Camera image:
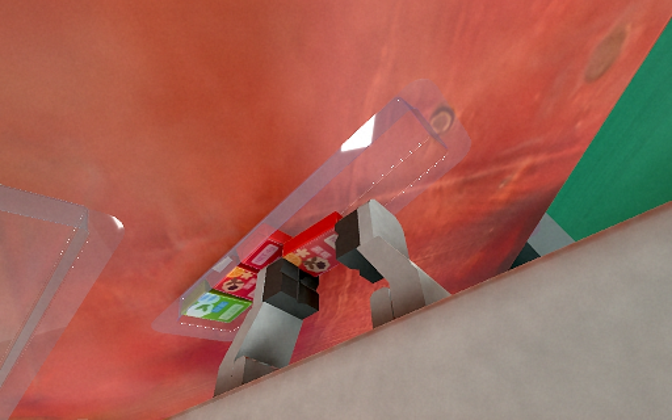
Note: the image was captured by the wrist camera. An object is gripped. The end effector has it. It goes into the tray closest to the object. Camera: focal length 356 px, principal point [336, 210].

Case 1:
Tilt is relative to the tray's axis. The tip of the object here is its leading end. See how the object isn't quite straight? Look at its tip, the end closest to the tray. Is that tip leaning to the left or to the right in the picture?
Right
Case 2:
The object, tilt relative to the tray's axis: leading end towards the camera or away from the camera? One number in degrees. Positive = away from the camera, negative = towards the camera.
6
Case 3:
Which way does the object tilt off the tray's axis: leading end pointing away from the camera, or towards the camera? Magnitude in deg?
6° away
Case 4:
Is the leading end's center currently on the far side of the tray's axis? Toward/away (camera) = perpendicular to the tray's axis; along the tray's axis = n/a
No
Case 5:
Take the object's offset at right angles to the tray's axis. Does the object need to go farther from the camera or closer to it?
Farther from the camera, by 5.5 mm.
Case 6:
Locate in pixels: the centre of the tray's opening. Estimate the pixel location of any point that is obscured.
[305, 241]
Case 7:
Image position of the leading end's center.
[324, 238]
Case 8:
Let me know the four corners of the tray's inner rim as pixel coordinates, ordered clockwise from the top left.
[175, 322], [414, 105], [450, 151], [233, 332]
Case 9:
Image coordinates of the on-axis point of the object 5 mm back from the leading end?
[324, 249]
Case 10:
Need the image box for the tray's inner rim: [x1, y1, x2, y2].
[175, 105, 450, 332]
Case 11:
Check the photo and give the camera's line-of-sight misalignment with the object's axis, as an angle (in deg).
49
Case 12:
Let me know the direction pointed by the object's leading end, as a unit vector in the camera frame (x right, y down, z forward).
[-0.02, -0.70, 0.72]
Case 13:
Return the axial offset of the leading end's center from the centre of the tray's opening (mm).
6.2
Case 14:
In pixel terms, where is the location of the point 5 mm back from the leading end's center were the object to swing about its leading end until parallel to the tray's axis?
[328, 249]
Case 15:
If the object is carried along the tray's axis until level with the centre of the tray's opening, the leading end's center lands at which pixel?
[318, 226]
